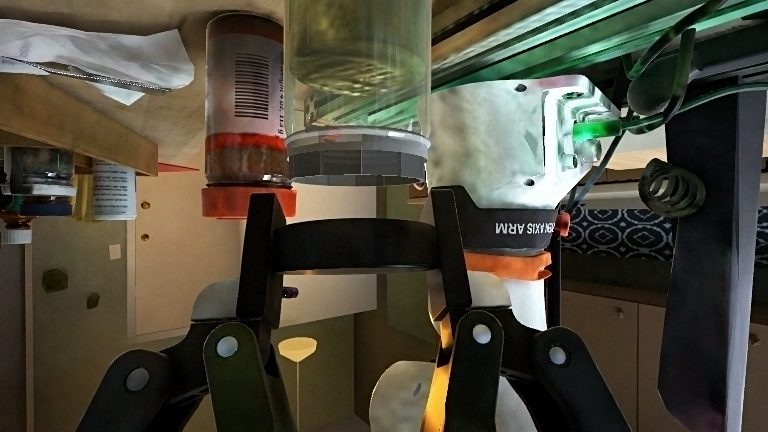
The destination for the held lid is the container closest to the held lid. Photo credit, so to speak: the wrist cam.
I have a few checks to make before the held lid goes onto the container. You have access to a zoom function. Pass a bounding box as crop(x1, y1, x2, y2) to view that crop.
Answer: crop(230, 110, 510, 390)
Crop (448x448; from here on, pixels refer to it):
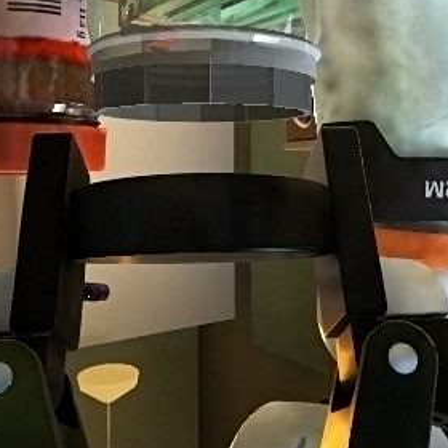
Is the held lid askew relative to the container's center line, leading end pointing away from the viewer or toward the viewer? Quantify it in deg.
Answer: 11° away
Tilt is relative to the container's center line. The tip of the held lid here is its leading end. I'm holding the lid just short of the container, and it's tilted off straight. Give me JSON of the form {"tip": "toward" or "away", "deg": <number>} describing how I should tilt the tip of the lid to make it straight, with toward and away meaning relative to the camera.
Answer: {"tip": "toward", "deg": 11}
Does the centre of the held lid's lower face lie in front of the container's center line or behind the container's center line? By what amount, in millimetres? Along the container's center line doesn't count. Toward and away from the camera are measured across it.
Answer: Can't tell exactly from this view: probably between 10.0 mm in front and 6.0 mm behind. A closer look or another angle would help.
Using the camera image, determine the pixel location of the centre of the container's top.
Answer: (204, 114)
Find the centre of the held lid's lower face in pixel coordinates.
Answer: (202, 195)
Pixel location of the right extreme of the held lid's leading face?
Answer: (328, 192)
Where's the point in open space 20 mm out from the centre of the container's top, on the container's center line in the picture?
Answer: (204, 211)
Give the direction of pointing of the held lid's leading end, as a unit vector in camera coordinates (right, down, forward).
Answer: [-0.03, -0.98, 0.18]
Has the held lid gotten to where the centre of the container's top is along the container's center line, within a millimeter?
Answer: No
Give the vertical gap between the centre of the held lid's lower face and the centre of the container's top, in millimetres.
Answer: 16.4
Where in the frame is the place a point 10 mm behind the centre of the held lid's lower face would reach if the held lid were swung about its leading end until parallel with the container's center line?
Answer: (202, 245)
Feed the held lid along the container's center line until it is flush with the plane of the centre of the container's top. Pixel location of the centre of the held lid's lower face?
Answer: (201, 112)
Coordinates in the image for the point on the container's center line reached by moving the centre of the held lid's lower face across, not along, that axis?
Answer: (204, 194)
